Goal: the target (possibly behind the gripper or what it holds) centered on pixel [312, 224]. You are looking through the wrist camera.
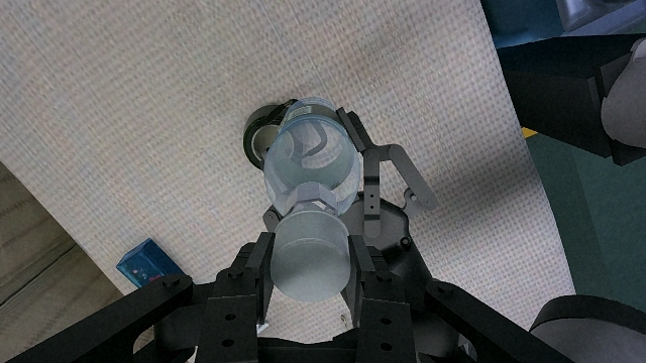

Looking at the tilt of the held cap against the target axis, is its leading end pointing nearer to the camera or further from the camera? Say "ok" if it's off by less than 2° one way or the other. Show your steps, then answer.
If it were straight, the held cap would be seen about 31° from end-on
It's seen about 36° from end-on
Its back end leans 36 - 31 = 5° further from the camera, so its leading end points nearer to the camera
Final answer: nearer

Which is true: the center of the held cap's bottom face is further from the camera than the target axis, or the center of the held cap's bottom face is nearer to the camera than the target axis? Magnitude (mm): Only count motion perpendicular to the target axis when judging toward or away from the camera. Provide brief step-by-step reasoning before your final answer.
Leading end at [311, 240], target at [312, 224]
Gap along the axis ≈ 7.2 mm
Pushed straight on, it lands at [311, 232]
Its miss has a component of 8.4 px further from the camera
Scale that way ≈ 1.89 px/mm
Offset = 8.4 / 1.89 = 4.4 mm
Final answer: further, 4.4 mm

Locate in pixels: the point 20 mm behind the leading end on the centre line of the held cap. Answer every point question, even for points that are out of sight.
[310, 270]

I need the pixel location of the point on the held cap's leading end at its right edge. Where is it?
[349, 241]

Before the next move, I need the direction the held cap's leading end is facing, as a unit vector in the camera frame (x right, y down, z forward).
[-0.01, -0.44, 0.90]

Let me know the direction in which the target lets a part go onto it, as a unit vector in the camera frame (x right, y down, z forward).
[-0.02, -0.36, 0.93]
